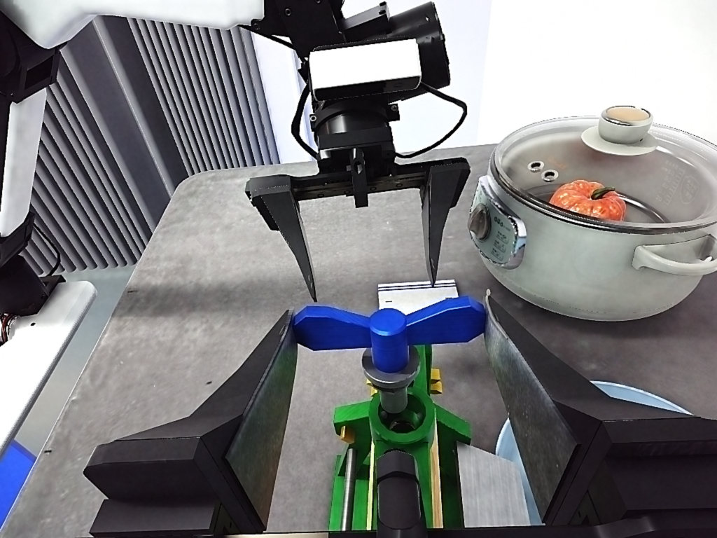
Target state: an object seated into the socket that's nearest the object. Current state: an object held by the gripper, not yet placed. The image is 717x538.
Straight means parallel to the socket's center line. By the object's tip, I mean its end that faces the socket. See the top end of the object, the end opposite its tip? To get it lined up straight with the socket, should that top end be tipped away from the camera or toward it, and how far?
Toward the camera, 5 degrees.
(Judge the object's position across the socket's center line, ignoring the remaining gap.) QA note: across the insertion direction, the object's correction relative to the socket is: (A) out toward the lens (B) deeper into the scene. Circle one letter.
A
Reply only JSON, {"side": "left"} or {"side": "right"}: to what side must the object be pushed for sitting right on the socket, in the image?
{"side": "right"}
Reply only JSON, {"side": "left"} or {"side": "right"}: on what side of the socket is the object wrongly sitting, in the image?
{"side": "left"}
